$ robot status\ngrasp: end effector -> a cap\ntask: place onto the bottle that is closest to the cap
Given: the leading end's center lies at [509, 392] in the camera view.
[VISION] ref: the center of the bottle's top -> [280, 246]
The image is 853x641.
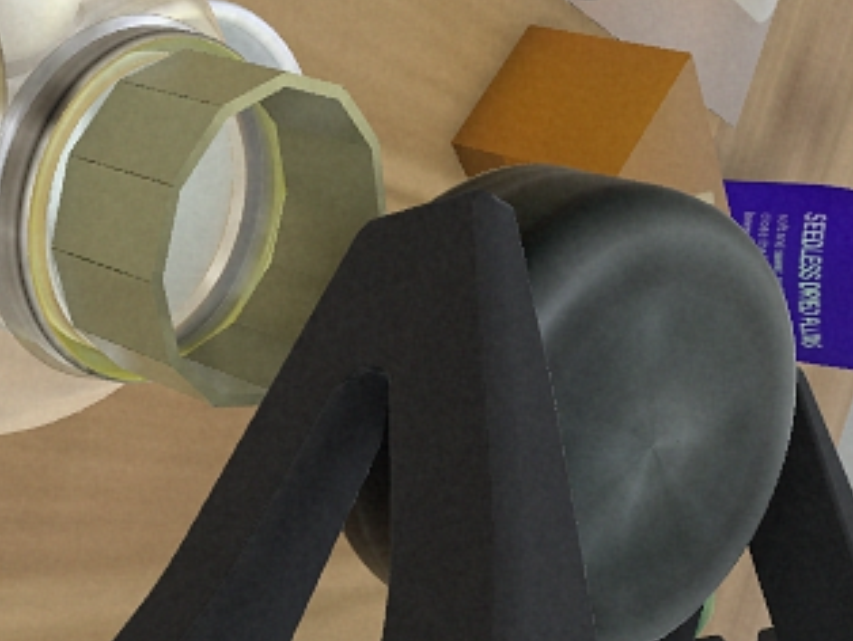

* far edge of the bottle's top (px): [374, 280]
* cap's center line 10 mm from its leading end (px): [584, 420]
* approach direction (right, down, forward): [-0.80, -0.29, 0.52]
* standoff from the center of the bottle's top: 31.6 mm
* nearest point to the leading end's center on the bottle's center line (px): [536, 326]
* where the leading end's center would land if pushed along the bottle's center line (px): [255, 304]
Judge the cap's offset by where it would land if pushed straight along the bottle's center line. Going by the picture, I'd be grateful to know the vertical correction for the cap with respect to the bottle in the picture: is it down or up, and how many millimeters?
Up, 6.6 mm
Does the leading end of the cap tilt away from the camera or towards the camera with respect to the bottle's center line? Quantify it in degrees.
18° away
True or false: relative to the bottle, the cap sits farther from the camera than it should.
False
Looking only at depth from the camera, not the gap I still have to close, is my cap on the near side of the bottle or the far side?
It's on the near side.
